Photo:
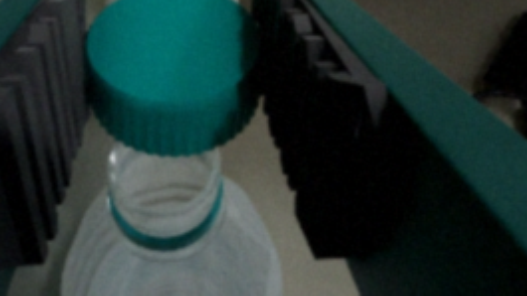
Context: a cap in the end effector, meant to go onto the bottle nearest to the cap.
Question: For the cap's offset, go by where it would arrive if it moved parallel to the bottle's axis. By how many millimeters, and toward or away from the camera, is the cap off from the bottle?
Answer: 5 mm toward the camera.

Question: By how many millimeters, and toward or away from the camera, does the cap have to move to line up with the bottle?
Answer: 5 mm away from the camera.

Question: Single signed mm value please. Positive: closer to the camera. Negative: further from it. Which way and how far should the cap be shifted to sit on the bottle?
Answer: -5

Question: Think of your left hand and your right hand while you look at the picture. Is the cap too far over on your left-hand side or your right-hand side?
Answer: It's too far over on the right-hand side.

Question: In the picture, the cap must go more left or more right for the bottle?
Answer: More left

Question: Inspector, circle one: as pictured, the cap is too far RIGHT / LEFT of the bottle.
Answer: Right
